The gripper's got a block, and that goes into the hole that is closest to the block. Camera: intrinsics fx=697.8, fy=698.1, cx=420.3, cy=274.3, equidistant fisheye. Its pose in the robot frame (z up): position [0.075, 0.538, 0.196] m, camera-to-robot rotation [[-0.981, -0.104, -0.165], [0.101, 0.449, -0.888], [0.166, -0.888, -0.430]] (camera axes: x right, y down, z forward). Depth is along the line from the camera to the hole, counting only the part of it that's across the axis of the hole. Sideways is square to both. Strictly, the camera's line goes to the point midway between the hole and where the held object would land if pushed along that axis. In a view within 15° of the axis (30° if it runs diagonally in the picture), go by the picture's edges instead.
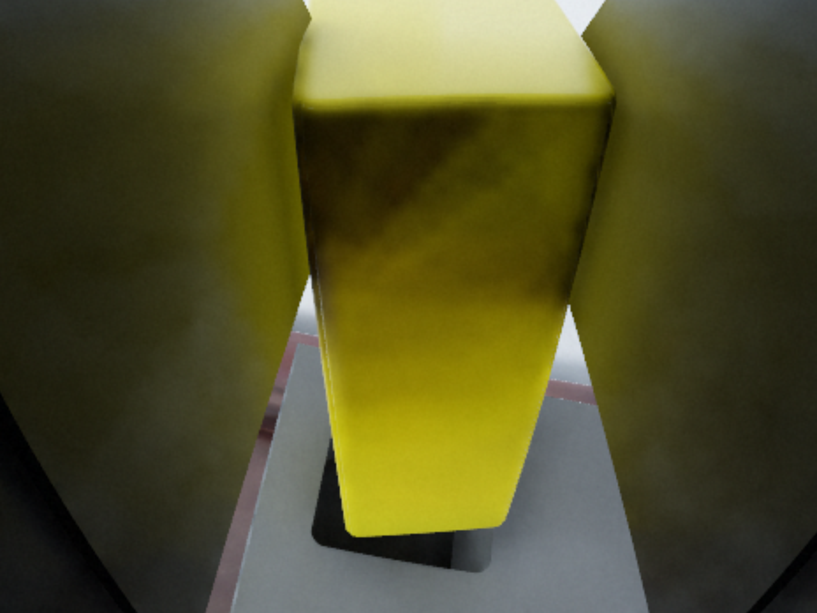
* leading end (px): (420, 464)
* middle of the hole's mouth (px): (411, 477)
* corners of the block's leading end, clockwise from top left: (341, 406), (484, 397), (507, 527), (346, 539)
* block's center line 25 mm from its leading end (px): (425, 381)
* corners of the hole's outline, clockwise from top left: (341, 385), (500, 418), (490, 575), (308, 543)
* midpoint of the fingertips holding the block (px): (431, 126)
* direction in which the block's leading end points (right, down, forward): [-0.03, 0.71, 0.70]
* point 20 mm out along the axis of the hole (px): (436, 428)
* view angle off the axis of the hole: 27°
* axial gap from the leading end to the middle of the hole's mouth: 6 mm
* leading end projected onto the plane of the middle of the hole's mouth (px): (413, 477)
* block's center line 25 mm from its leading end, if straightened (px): (455, 394)
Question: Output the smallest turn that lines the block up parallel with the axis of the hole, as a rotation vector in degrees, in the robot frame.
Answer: [-5, -9, 4]
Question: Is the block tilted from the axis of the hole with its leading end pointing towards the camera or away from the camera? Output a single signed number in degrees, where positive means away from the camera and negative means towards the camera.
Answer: 0
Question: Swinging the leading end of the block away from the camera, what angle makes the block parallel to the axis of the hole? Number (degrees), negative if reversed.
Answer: 0
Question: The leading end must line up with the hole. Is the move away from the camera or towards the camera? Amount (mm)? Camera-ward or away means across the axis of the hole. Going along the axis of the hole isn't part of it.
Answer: 0 mm
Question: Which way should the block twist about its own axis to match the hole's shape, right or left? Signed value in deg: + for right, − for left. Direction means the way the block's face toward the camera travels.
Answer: -11
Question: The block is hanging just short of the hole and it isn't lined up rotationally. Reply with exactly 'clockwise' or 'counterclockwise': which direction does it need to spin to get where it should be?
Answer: clockwise
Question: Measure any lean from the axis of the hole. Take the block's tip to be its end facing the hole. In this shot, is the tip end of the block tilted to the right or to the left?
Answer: It's tilted to the right.
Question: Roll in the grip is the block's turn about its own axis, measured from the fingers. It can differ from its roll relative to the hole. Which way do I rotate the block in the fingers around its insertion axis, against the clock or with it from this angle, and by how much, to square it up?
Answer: With the clock, 7°
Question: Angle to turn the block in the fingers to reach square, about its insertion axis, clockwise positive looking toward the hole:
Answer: +7°
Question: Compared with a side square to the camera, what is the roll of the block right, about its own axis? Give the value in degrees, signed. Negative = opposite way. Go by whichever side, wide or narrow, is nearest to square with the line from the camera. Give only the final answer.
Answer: 8
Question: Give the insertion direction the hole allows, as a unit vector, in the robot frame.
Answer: [0.02, -0.39, -0.92]
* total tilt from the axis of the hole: 11°
